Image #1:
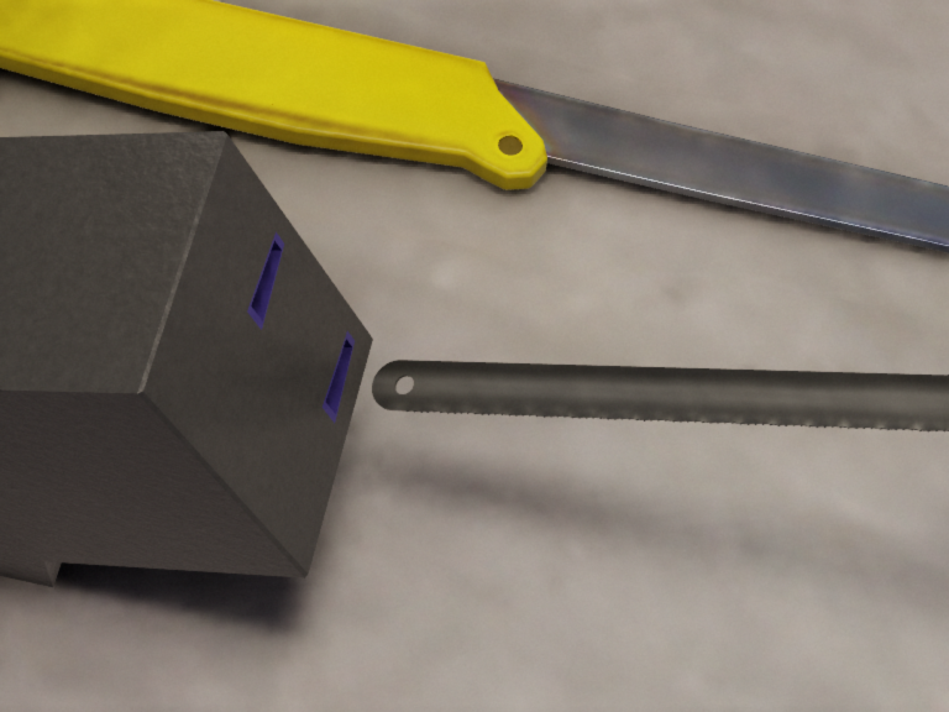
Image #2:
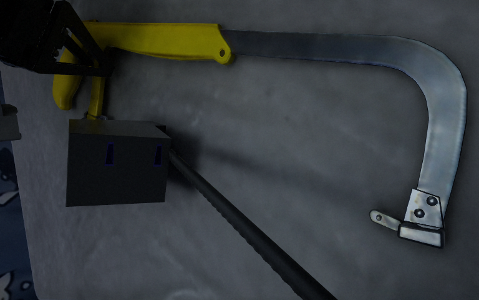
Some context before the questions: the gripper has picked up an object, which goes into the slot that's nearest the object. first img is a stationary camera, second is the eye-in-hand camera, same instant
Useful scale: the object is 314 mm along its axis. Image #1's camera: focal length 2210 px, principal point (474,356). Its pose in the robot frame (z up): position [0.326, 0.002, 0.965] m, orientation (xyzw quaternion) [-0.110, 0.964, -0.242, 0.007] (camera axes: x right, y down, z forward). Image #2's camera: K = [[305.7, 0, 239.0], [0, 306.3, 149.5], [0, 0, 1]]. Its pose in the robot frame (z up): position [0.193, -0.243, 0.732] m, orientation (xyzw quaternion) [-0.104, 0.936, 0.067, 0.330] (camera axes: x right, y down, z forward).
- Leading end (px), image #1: (373,384)

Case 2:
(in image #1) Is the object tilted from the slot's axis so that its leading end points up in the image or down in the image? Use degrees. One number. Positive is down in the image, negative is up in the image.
0
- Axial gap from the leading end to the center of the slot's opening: 3.3 mm
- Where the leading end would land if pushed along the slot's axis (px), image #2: (168,152)
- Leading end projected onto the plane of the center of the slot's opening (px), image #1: (357,383)
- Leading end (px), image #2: (169,153)
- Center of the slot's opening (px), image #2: (159,155)
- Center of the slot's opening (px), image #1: (341,376)

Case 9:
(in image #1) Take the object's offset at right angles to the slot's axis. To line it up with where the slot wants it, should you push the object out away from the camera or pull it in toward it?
Pull in
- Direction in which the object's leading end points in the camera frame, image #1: [-0.92, -0.02, 0.40]
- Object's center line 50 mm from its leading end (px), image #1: (617,392)

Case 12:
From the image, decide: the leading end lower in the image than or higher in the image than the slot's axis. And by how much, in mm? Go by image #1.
Lower, 1.3 mm

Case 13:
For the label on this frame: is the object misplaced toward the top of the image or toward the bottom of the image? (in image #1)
Bottom
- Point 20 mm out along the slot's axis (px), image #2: (165,162)
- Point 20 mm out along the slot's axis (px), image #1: (436,378)
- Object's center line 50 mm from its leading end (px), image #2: (191,175)

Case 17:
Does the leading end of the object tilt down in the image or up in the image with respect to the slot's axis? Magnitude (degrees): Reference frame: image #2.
Up, 1 degree
